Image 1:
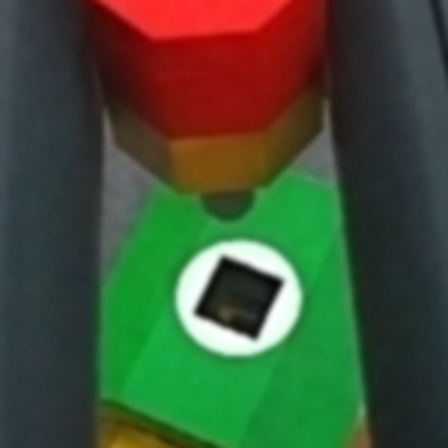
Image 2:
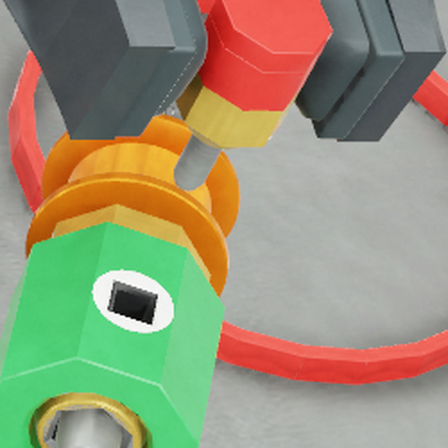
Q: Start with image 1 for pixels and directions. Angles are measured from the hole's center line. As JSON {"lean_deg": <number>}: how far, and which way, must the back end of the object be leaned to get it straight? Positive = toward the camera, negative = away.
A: {"lean_deg": 3.7}

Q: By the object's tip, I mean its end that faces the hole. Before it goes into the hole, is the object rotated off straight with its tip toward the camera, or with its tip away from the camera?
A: It's rotated with its tip toward the camera.

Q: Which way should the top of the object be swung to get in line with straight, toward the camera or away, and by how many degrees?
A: Toward the camera, 3.7°

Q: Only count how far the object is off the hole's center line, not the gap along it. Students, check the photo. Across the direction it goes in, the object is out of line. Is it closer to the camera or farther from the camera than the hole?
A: Closer

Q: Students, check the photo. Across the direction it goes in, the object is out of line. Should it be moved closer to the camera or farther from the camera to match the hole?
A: Farther
